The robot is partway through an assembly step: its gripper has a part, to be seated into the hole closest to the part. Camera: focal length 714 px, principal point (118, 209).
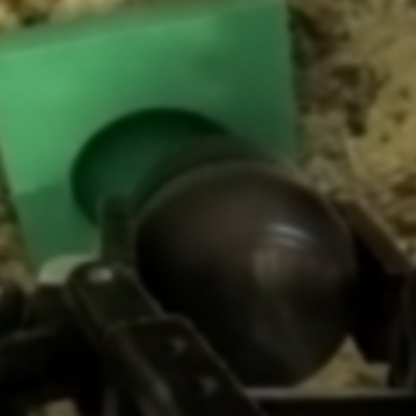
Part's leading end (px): (218, 220)
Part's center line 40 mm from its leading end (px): (247, 317)
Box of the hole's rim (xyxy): [66, 108, 255, 275]
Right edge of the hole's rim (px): (255, 177)
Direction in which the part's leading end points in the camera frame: [-0.03, -0.48, 0.88]
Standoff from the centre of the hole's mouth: 20.7 mm
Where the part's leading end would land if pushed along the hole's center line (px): (208, 183)
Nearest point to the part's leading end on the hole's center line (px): (166, 236)
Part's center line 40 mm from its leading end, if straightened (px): (245, 320)
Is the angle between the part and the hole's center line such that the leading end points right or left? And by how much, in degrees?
Left, 1 deg
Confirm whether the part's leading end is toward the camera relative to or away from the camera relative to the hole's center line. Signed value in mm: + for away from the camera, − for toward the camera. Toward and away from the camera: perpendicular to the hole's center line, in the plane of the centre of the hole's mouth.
-1.4
